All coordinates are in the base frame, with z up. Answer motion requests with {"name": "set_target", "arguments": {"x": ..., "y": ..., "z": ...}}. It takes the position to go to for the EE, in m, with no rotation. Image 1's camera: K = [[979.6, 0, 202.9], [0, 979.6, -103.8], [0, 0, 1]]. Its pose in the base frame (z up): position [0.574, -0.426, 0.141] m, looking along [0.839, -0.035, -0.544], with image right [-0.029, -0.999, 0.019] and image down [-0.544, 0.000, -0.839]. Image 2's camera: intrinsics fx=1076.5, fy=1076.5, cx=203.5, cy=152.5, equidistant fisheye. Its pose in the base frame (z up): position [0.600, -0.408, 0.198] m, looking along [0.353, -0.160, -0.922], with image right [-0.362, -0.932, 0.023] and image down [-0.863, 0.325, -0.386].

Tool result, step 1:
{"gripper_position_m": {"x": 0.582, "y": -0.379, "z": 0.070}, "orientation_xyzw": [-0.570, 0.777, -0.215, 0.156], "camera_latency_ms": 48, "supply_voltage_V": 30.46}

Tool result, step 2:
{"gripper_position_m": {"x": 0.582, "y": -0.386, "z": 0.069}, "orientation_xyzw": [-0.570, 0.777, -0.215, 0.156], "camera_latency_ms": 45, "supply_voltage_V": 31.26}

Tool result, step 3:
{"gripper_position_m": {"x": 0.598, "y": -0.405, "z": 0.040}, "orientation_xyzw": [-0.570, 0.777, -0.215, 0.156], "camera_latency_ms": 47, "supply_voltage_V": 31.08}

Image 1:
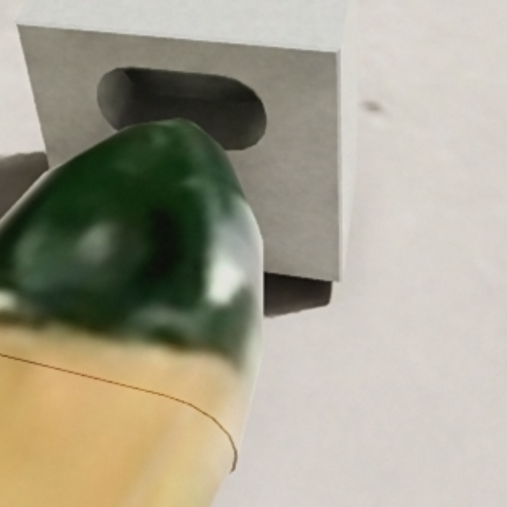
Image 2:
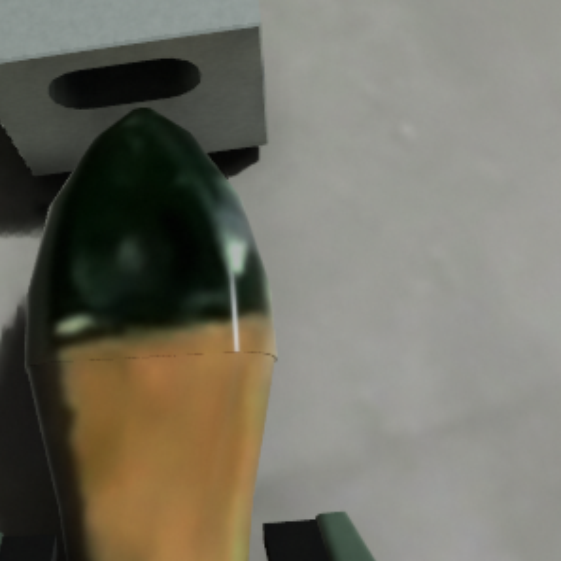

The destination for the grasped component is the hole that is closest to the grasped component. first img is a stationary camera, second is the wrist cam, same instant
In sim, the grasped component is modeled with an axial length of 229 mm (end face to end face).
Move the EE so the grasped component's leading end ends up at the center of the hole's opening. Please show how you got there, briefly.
Now at {"x": 0.598, "y": -0.405, "z": 0.040}
Move by {"x": 0.008, "y": 0.001, "z": -0.004}
x: 0.598 + 0.008 = 0.606
y: -0.405 + 0.001 = -0.404
z: 0.040 - 0.004 = 0.036
Answer: {"name": "set_target", "arguments": {"x": 0.606, "y": -0.404, "z": 0.036}}
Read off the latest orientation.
[-0.570, 0.777, -0.215, 0.156]
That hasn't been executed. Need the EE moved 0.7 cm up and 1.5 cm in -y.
{"name": "set_target", "arguments": {"x": 0.598, "y": -0.420, "z": 0.047}}
